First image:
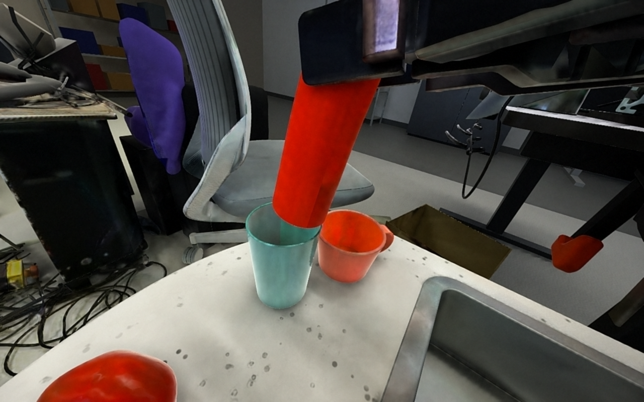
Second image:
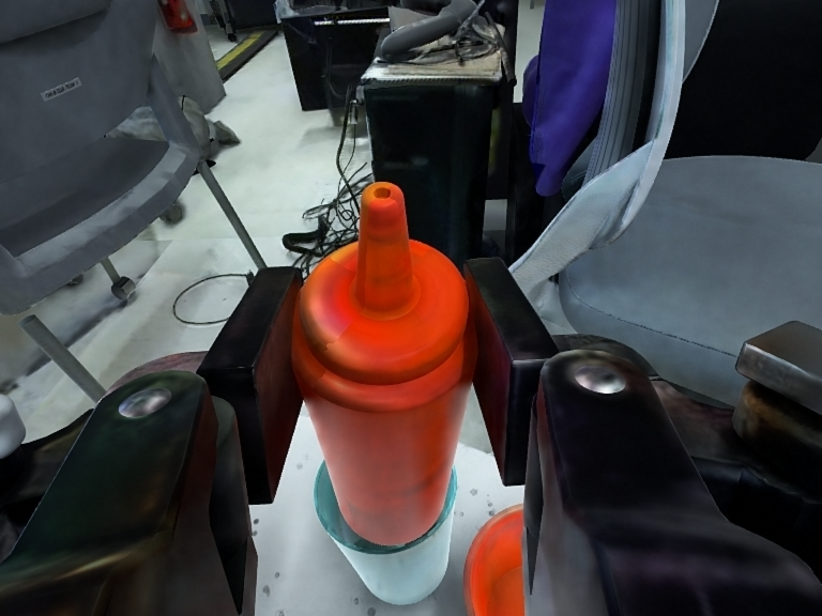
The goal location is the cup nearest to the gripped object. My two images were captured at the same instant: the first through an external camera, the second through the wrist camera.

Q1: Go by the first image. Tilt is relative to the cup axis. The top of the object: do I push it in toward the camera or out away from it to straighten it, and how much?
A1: Out away from the camera, 2 degrees
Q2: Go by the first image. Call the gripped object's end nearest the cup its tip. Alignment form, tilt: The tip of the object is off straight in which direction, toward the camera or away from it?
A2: The tip is off straight by 2° away from the camera.
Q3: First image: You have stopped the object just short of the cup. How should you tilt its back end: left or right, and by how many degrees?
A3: Left, 15°
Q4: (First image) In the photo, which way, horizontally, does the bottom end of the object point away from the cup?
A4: Left
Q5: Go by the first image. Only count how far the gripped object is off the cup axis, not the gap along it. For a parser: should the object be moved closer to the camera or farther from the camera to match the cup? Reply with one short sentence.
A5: It should be moved farther from the camera.
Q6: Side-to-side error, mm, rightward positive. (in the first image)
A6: 8.1 mm
